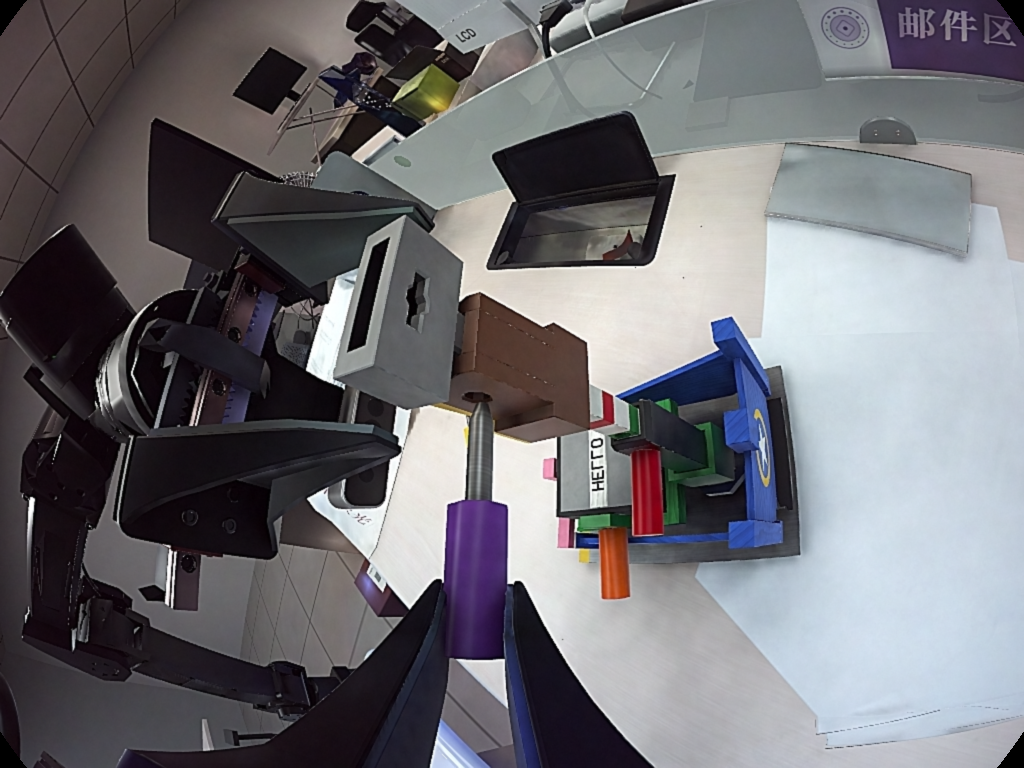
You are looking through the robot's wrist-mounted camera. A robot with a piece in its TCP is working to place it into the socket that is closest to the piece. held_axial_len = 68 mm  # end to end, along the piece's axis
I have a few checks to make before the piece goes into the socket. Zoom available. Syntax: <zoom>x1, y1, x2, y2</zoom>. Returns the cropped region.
<zoom>440, 330, 590, 480</zoom>
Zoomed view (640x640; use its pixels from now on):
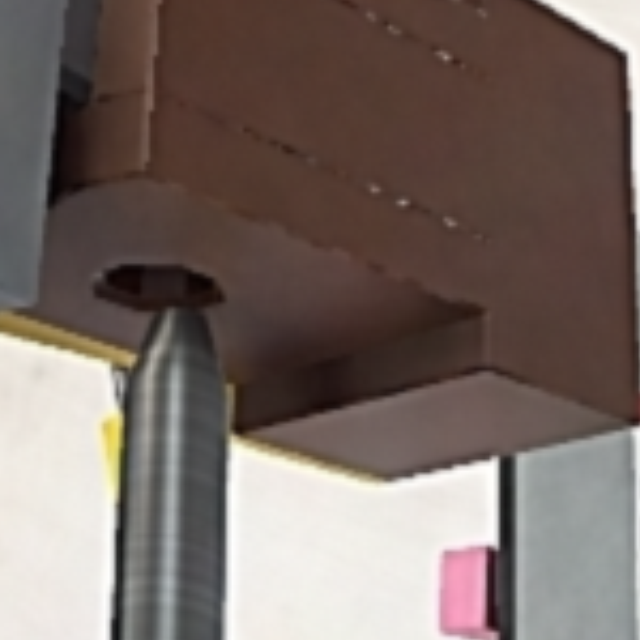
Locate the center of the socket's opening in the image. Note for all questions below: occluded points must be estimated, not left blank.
[157, 288]
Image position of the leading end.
[179, 317]
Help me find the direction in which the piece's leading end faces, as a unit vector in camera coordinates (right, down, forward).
[0.00, -0.85, 0.52]
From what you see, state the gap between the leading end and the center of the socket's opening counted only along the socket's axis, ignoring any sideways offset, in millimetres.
2.6 mm
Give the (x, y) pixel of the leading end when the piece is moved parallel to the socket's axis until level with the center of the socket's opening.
[181, 281]
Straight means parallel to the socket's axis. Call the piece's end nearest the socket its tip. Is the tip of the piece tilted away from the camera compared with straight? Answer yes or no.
yes
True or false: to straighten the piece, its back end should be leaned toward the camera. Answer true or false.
false
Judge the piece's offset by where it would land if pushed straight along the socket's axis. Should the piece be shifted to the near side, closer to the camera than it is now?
No
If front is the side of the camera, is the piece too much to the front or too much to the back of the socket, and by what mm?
Too much to the front, 1.7 mm.
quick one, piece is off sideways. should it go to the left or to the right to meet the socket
to the left
